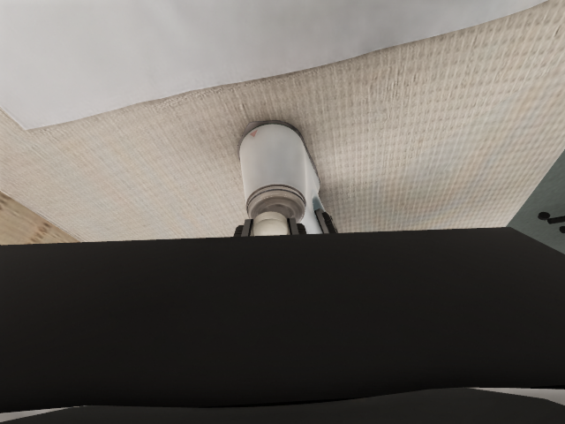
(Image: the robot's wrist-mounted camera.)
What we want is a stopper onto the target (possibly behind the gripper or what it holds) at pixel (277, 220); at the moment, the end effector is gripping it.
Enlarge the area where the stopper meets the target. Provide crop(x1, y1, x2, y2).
crop(210, 170, 310, 270)
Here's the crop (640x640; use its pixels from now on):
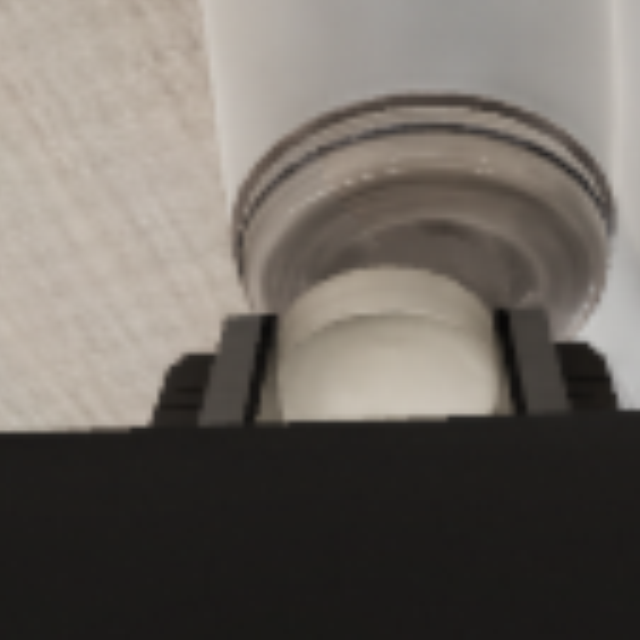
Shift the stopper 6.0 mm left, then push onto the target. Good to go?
Not yet. That move goes the wrong way. Swing the stopper's rear end 5 degrees to the far side, pivoting on its leading end. Move the stopper 6.0 mm right. Then push it straight on.
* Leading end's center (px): (387, 347)
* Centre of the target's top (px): (429, 323)
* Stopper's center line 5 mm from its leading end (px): (388, 373)
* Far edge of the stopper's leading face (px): (391, 419)
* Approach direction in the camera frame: [-0.06, -0.74, 0.67]
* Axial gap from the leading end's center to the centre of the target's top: 4.2 mm
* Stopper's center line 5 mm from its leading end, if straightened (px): (388, 375)
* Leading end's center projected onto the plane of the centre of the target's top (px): (386, 323)
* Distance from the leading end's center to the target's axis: 6.0 mm
